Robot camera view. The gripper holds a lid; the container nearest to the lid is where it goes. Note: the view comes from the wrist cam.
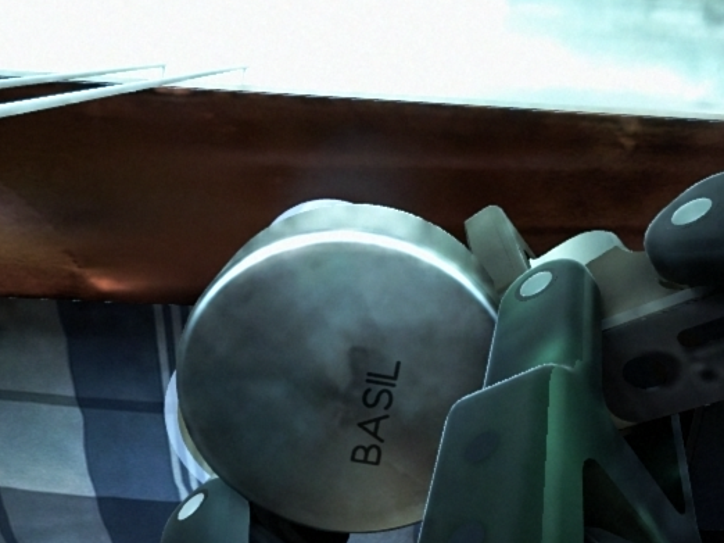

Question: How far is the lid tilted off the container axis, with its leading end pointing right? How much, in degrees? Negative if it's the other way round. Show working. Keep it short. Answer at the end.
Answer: Leading end at (360, 352)
10 mm back along its center line: (353, 386)
If it were straight, that would be at (353, 386)
The difference has a component of 0.6 px left
At about 7.67 px/mm, that's 0.6 / 7.67 = 0.1 mm
Its tail end leans asin(0.1 / 10) = 1° that way, so its leading end points right
=> +1
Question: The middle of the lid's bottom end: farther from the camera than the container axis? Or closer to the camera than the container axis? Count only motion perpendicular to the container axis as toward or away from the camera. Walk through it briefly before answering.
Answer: Leading end at (360, 352), container at (274, 423)
Gap along the axis ≈ 15.7 mm
Pushed straight on, it lands at (368, 310)
Its miss has a component of 133.5 px closer to the camera
Scale that way ≈ 5.15 px/mm
Offset = 133.5 / 5.15 = 25.9 mm
=> closer
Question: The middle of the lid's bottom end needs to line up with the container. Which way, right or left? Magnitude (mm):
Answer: left, 9.7 mm
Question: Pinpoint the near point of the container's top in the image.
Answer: (300, 329)
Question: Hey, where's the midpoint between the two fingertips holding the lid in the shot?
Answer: (409, 317)
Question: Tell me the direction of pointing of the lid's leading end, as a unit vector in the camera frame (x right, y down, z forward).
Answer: [-0.03, -0.40, 0.92]
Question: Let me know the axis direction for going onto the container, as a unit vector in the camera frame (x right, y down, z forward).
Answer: [-0.03, -0.40, 0.92]
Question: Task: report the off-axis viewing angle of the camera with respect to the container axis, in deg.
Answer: 34°
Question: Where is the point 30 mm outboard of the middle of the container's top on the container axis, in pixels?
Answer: (231, 541)
